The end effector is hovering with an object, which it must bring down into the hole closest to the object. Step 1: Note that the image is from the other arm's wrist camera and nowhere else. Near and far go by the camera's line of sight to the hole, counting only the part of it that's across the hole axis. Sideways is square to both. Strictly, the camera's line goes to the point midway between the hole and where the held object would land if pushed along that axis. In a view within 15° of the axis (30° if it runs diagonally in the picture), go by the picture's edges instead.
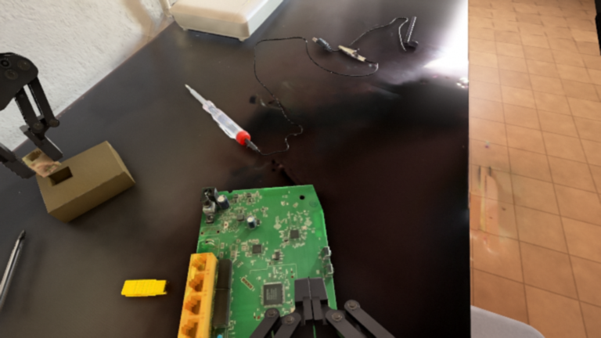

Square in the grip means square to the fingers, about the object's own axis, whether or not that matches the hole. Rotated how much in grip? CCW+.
+9°
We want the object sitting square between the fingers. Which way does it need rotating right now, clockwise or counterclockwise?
It needs rotating clockwise, by 9°.
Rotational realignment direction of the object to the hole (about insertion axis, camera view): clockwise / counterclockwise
clockwise
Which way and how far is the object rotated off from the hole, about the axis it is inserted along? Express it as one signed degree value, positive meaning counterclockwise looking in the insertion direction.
+21°
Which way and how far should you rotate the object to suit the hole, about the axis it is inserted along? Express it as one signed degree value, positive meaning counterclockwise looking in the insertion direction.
-21°
